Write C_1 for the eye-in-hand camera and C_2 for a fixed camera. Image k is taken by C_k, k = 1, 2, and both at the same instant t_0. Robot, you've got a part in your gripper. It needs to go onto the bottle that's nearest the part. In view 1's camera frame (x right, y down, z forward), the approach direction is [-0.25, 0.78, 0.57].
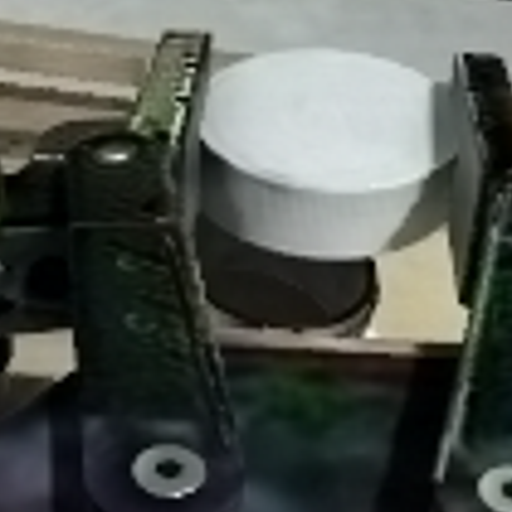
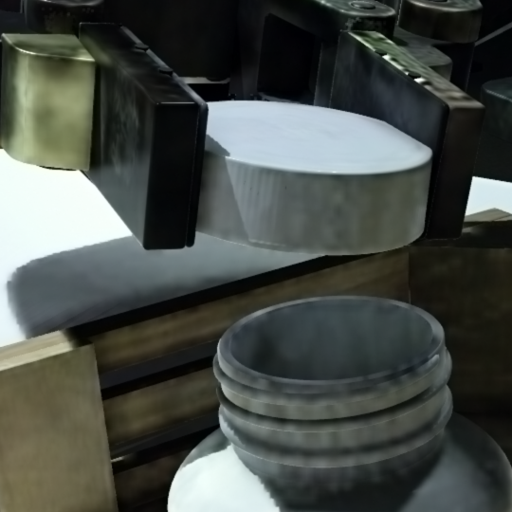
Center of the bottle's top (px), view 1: x=273, y=253
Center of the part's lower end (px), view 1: x=323, y=178
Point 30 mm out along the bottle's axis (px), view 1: x=318, y=102
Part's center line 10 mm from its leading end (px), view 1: x=328, y=121
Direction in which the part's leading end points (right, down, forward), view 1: [-0.08, 0.84, 0.54]
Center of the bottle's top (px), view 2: x=332, y=337
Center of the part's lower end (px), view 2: x=290, y=211
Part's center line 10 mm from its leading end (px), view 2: x=298, y=144
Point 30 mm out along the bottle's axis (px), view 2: x=318, y=146
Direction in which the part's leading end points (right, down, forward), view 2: [-0.12, 0.90, 0.42]
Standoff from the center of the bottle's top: 19.7 mm
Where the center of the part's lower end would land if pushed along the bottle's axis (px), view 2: x=300, y=333
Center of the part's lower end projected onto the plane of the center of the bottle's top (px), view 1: x=293, y=275
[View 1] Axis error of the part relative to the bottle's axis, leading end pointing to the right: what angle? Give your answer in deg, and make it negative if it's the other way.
10.4
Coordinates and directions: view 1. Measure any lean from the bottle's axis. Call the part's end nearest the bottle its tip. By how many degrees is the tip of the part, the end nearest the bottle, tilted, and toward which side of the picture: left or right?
10.4° to the right
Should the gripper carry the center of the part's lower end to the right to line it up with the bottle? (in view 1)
No
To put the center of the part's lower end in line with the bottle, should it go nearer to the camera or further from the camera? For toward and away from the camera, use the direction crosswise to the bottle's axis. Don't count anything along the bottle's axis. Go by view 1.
Further
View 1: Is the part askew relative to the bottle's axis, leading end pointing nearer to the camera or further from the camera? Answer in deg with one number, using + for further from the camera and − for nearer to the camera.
-1.2
